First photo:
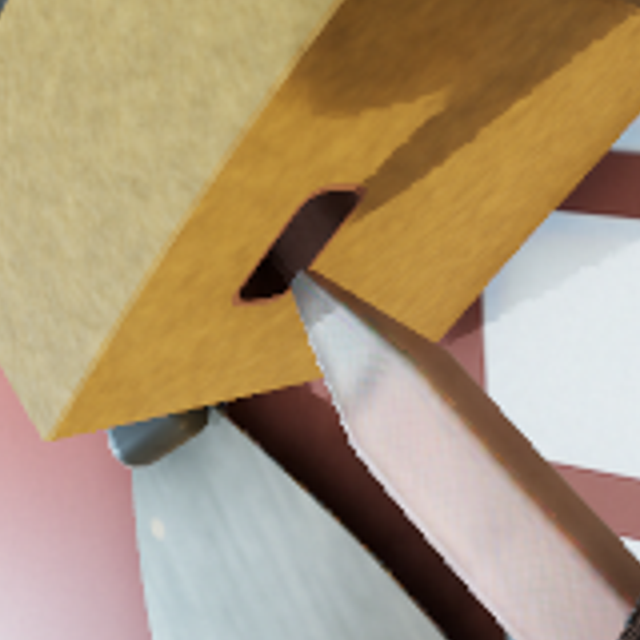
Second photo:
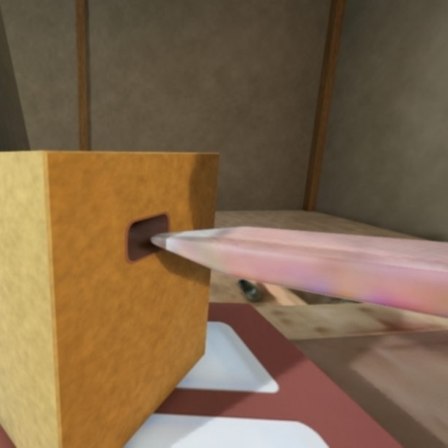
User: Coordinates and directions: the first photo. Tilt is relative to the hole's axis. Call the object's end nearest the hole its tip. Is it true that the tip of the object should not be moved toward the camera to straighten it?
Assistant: No

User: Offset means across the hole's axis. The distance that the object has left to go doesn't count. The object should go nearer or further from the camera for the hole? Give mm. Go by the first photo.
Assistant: Nearer, 1 mm.

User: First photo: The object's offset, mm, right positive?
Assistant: -2 mm

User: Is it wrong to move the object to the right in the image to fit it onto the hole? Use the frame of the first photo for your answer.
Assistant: No

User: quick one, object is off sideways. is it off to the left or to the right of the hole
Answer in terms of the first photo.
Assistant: to the left
